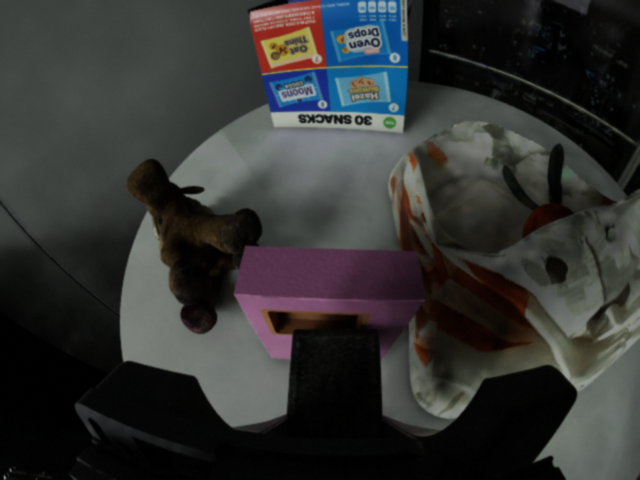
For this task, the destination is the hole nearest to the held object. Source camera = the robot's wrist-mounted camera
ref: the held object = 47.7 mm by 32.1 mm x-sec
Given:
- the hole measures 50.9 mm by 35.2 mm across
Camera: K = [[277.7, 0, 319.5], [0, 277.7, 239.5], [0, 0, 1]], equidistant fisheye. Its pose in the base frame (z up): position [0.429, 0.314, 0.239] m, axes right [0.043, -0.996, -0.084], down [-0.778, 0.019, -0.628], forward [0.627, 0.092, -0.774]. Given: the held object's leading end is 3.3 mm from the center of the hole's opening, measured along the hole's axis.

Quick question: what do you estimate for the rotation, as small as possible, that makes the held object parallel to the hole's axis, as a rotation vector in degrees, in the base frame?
[0, 1, 0]
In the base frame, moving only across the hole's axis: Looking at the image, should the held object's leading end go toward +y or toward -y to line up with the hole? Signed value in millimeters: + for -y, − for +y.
-11.5
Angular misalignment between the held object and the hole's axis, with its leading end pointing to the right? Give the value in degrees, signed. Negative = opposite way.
-1
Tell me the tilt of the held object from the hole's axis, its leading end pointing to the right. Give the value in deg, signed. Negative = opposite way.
-1
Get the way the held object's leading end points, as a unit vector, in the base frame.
[1.00, 0.01, 0.01]
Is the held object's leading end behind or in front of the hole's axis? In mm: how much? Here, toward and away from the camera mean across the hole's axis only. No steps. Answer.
behind, 9.3 mm
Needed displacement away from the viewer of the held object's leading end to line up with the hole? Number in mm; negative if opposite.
-9.3
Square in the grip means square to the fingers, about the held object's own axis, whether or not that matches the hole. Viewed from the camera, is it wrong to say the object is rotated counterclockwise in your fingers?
No
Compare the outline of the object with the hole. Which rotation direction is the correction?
Clockwise
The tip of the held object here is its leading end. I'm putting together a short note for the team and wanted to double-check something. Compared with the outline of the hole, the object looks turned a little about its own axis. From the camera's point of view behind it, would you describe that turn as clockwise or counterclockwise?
Counterclockwise
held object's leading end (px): [336, 337]
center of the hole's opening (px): [315, 325]
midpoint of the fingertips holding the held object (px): [333, 421]
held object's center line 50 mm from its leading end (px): [335, 420]
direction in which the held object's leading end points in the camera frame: [0.03, -0.78, 0.62]
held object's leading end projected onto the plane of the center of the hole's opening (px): [336, 331]
